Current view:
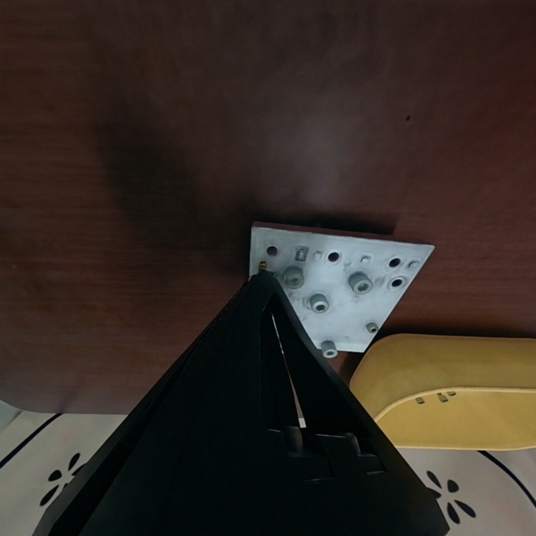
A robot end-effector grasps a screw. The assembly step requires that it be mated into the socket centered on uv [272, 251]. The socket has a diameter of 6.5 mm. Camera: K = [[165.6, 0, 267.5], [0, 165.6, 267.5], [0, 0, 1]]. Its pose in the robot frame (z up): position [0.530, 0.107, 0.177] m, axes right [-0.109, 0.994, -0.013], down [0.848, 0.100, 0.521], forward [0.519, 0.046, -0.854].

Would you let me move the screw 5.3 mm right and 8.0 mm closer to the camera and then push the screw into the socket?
No. Swing the screw's back end 3° right and 5° closer to the camera, pivoting on its leading end. Then make that move, and guide it straight in.
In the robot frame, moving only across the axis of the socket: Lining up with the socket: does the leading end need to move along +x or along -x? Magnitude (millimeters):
-x, 8.4 mm
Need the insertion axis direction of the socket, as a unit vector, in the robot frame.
[0.00, 0.00, -1.00]
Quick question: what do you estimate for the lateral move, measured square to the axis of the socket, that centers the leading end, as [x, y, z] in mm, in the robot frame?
[-8.4, 4.7, 0.0]
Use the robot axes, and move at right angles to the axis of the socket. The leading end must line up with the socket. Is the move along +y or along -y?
+y
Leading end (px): [263, 262]
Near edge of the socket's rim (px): [272, 246]
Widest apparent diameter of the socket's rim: 10 px
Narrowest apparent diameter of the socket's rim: 9 px
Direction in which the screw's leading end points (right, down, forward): [0.06, -0.59, 0.80]
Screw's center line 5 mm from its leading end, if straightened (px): [263, 266]
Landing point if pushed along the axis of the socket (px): [263, 262]
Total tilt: 6°
